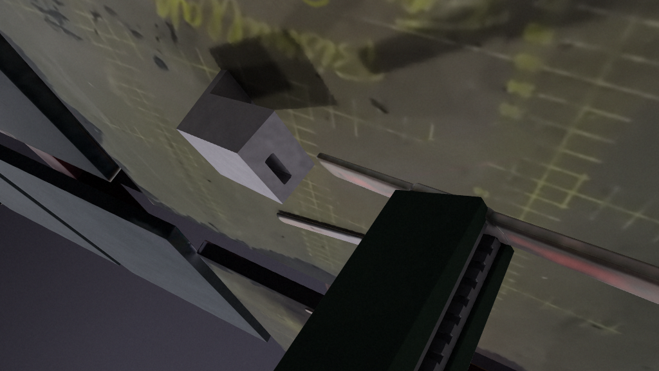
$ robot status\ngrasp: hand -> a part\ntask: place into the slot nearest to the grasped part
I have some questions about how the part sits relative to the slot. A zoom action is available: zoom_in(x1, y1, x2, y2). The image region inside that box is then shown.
zoom_in(220, 20, 470, 270)
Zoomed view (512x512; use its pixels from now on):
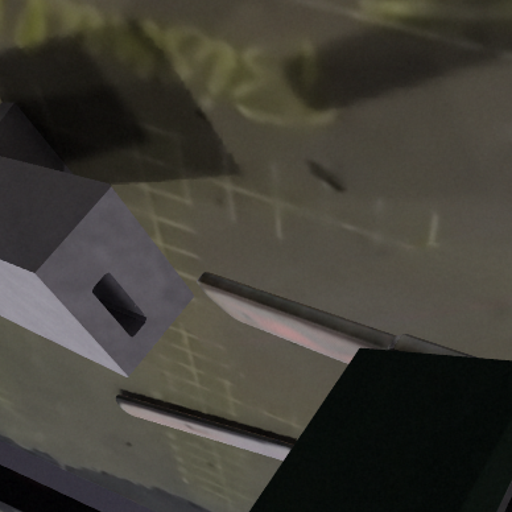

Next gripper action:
Tilt the part's back end 9° to the far side, pivoting on its leading end. Turn it 5° clockwise, as seen from its back end. Move the part 7 mm toward the bottom of the picture. Then push it straight in.

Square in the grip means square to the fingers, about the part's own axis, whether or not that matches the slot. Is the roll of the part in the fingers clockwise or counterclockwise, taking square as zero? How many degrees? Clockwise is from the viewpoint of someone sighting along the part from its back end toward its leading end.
Counterclockwise, 5°

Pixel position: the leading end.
(213, 292)

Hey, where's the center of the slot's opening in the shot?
(120, 305)

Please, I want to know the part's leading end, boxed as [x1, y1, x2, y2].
[192, 272, 233, 313]

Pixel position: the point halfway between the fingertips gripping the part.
(465, 431)

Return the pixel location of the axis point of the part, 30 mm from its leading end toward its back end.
(328, 335)

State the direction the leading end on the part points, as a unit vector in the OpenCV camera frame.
[-0.53, -0.23, 0.82]

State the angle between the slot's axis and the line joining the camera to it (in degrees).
38°

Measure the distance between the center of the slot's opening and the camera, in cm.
17.8 cm

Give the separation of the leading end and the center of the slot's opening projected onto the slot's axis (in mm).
22 mm

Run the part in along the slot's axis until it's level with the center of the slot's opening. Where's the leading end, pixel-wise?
(134, 265)

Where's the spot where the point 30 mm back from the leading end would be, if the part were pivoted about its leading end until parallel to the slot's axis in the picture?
(351, 340)

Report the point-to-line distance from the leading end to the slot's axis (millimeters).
7 mm
